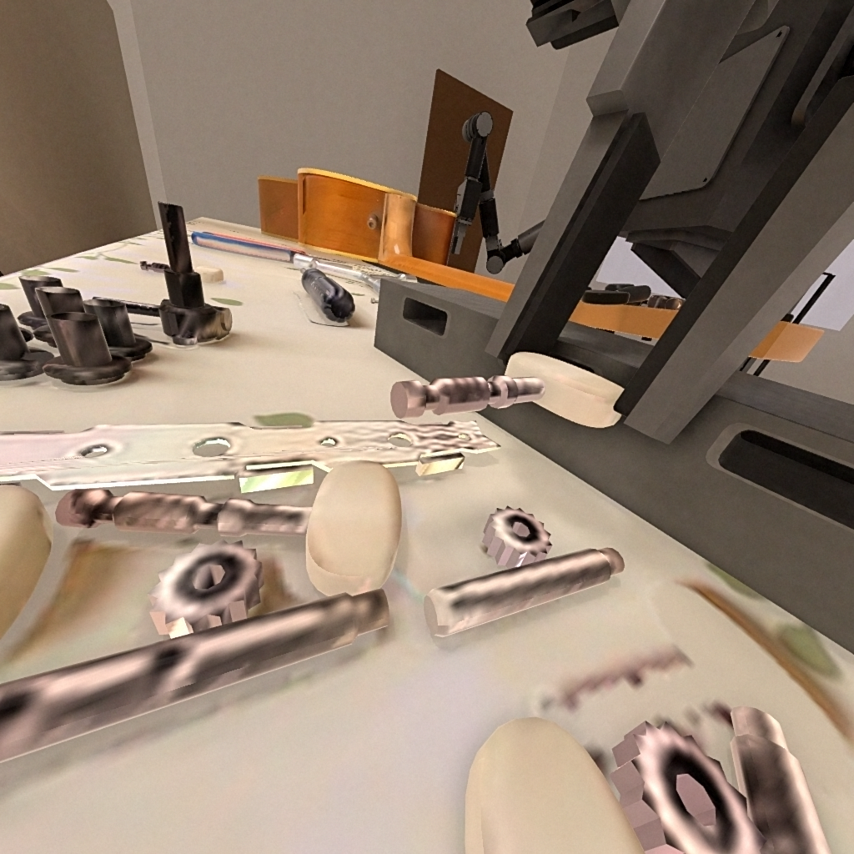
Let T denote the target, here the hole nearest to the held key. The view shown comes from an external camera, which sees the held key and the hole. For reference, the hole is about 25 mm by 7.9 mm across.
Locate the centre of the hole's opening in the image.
[543, 366]
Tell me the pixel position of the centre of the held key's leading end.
[579, 383]
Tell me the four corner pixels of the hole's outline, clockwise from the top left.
[509, 336], [597, 370], [582, 402], [500, 364]
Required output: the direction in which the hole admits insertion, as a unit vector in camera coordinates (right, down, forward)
[0.77, -0.17, 0.61]
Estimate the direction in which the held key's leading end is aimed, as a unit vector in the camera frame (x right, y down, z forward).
[0.84, -0.13, 0.53]
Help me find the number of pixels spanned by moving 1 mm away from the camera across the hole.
3.7
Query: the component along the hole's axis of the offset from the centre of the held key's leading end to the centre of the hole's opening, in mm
8.4
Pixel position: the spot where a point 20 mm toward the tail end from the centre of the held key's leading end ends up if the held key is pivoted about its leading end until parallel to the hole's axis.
[522, 394]
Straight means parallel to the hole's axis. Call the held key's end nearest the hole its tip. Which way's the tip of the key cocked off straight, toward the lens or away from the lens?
Toward
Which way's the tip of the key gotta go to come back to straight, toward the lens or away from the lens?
Away
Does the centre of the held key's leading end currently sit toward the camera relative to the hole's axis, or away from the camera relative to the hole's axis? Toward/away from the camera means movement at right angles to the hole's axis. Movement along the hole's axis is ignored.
toward
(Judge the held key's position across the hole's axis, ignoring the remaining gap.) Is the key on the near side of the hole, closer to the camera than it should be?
Yes
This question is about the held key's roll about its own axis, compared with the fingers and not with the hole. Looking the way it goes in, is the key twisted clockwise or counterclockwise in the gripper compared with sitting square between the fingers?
It's twisted counterclockwise in the gripper.
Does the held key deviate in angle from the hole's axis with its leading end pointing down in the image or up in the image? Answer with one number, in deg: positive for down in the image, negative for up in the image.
3
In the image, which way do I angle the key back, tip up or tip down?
Tip up
